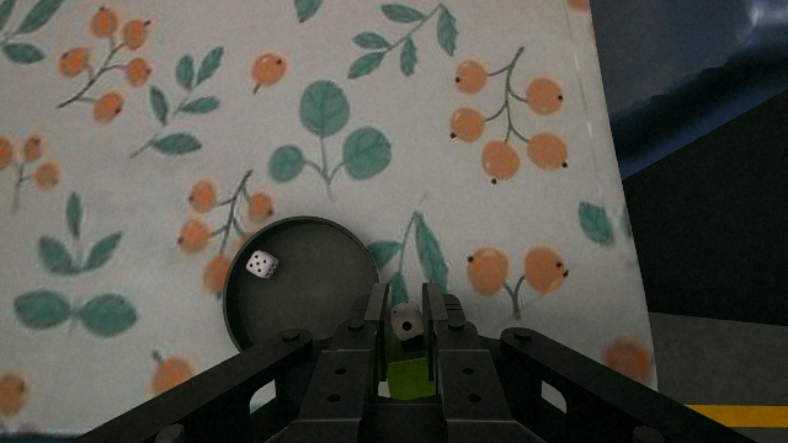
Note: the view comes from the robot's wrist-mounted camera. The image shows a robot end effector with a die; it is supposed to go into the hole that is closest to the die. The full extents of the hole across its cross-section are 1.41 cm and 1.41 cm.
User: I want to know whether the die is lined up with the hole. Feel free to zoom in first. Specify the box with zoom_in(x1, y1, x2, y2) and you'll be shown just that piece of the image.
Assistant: zoom_in(340, 260, 470, 390)
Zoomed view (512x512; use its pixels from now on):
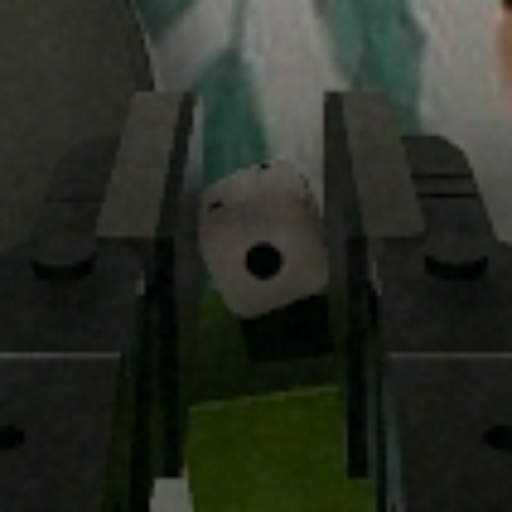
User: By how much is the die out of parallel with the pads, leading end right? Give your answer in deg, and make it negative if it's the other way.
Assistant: 23
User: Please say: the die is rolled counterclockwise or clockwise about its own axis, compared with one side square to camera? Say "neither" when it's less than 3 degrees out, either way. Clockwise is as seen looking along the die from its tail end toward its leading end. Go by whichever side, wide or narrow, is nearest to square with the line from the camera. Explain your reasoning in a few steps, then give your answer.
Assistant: Across its leading end, its midline runs from (238, 306) to (337, 265)
Square to the camera, that would run from (238, 310) to (335, 261)
So it's rolled about 11° clockwise
Final answer: clockwise
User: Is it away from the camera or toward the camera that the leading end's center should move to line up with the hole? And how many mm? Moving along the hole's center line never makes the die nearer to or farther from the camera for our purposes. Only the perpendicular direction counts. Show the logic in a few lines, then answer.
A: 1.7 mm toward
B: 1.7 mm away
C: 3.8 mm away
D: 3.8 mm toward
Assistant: Leading end at (287, 285), hole at (305, 325)
Gap along the axis ≈ 3.8 mm
Pushed straight in, it lands at (293, 319)
Its miss has a component of 7.4 px away from the camera
Scale that way ≈ 4.32 px/mm
Offset = 7.4 / 4.32 = 1.7 mm
Final answer: A
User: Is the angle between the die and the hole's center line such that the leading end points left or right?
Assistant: right
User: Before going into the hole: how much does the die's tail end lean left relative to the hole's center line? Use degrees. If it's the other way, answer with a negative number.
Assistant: 15
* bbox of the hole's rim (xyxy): [238, 286, 377, 367]
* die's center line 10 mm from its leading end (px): (248, 203)
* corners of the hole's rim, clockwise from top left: (239, 305), (366, 286), (377, 347), (238, 367)
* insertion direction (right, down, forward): [0.17, 0.98, 0.13]
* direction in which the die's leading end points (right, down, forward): [0.41, 0.90, 0.13]
